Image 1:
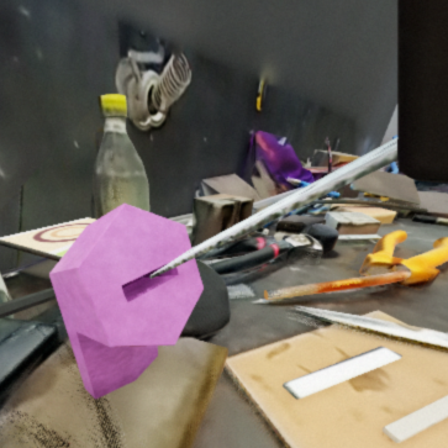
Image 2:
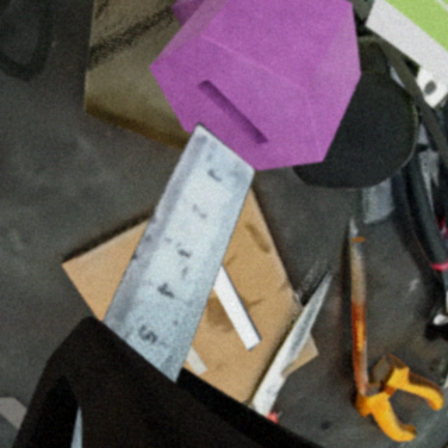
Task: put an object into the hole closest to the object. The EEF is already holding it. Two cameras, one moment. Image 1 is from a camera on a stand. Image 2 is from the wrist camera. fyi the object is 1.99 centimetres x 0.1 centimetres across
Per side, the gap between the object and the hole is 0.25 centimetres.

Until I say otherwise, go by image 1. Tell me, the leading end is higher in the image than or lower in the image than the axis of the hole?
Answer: Higher

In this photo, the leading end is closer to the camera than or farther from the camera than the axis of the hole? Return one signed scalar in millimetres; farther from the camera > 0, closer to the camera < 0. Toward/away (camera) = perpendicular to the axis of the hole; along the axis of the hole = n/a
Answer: -0.2

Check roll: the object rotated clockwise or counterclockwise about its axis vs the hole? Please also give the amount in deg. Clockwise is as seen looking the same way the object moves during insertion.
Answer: 5.6° counterclockwise

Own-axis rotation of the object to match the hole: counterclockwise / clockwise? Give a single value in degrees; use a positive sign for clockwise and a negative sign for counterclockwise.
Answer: 5.6

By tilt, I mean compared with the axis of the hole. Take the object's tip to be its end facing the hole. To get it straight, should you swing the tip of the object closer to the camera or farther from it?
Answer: closer

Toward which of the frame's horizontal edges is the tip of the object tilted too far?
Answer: Toward the bottom edge

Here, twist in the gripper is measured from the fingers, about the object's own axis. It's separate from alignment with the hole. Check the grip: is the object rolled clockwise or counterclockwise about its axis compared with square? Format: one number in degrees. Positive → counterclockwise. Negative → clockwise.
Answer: 6.5
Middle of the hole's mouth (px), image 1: (152, 279)
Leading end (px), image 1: (171, 263)
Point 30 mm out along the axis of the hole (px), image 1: (222, 276)
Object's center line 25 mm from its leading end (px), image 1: (235, 230)
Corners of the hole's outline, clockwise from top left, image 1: (120, 286), (174, 260), (179, 274), (127, 302)
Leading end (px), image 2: (228, 145)
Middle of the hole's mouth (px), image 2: (233, 113)
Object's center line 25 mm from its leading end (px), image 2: (192, 228)
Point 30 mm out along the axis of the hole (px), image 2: (177, 205)
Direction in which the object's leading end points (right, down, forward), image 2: [0.29, -0.74, 0.60]
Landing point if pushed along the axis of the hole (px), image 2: (247, 113)
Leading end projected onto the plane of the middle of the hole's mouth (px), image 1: (150, 266)

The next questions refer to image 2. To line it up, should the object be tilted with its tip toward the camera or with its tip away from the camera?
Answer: Tilt it 11.2° with its tip toward the camera.

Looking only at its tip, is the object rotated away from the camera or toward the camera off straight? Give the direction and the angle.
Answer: Away from the camera, 11.2°
